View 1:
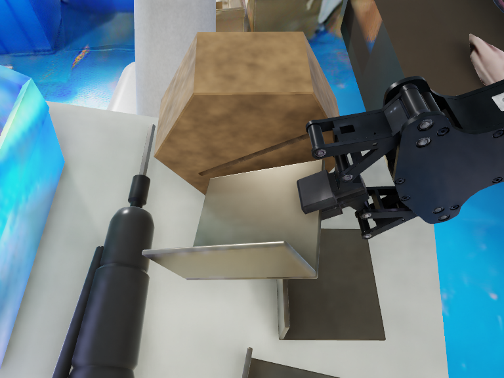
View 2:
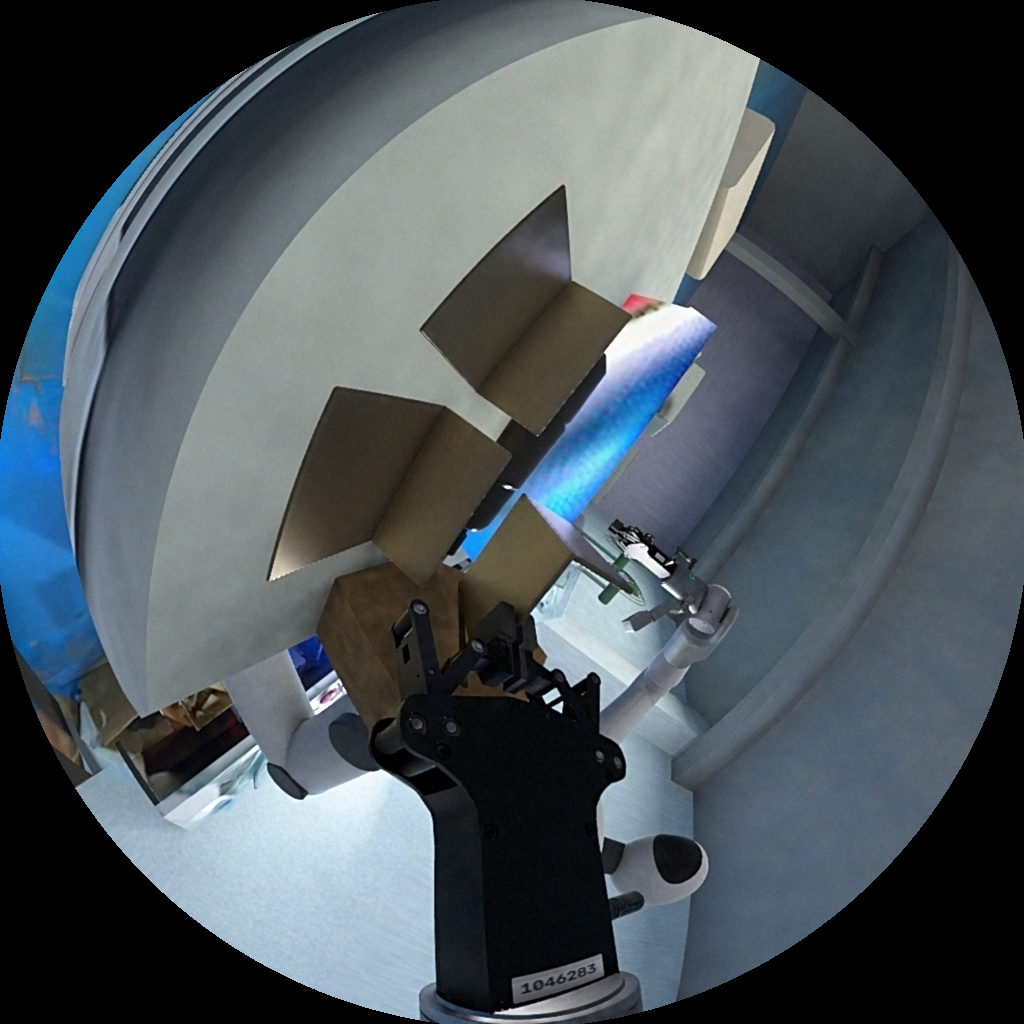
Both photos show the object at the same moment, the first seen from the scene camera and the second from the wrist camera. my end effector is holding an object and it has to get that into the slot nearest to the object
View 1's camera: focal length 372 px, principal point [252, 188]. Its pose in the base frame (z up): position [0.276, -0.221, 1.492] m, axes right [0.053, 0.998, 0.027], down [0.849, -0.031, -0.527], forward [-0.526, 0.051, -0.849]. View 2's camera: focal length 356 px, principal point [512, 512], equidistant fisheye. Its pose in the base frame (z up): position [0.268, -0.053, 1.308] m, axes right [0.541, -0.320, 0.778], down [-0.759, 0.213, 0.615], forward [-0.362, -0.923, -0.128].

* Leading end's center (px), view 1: [262, 170]
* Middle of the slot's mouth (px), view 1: [251, 155]
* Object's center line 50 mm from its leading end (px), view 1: [250, 244]
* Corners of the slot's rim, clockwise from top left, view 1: [197, 173], [310, 132], [312, 136], [201, 176]
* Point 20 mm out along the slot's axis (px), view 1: [252, 182]
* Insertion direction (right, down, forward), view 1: [-0.04, -0.85, 0.53]
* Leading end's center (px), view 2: [466, 621]
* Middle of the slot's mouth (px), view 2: [462, 628]
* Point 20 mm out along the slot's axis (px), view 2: [479, 606]
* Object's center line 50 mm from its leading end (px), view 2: [520, 549]
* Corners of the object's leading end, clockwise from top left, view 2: [458, 583], [462, 585], [478, 674], [473, 672]
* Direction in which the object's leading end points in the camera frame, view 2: [-0.57, 0.80, 0.17]
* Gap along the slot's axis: 11.0 mm
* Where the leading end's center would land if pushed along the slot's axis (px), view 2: [456, 633]
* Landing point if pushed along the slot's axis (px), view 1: [262, 155]
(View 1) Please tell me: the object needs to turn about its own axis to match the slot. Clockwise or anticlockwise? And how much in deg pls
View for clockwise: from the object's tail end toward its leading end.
Anticlockwise, 1 degree
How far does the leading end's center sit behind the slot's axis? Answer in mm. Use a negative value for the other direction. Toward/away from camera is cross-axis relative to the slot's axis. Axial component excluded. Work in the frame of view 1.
0.5
